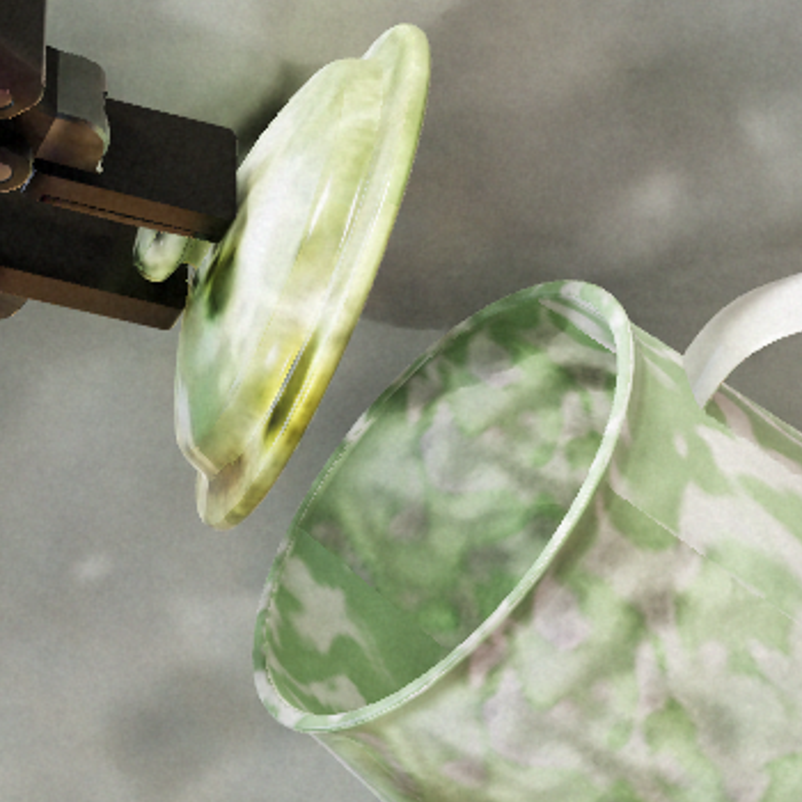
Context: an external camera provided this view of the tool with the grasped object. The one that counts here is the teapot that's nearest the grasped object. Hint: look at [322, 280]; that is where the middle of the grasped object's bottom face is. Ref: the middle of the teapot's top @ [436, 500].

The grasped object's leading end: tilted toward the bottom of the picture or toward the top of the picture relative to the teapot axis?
Up
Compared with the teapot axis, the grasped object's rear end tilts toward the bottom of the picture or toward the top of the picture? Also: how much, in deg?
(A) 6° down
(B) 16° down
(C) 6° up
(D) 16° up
B
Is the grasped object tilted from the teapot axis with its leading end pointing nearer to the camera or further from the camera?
Nearer
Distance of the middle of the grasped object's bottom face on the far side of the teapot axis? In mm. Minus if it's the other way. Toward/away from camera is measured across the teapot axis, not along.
18.7
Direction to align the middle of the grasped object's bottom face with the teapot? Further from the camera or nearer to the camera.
Nearer
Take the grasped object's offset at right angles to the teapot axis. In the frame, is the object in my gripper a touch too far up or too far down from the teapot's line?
up
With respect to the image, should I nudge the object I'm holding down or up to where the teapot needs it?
down
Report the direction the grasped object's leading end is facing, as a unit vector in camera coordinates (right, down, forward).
[0.92, 0.37, 0.12]
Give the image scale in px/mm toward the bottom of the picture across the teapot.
5.7
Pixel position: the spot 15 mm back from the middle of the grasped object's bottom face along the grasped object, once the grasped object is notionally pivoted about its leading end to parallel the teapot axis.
[260, 232]
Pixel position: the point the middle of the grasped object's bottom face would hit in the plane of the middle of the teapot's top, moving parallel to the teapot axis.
[464, 394]
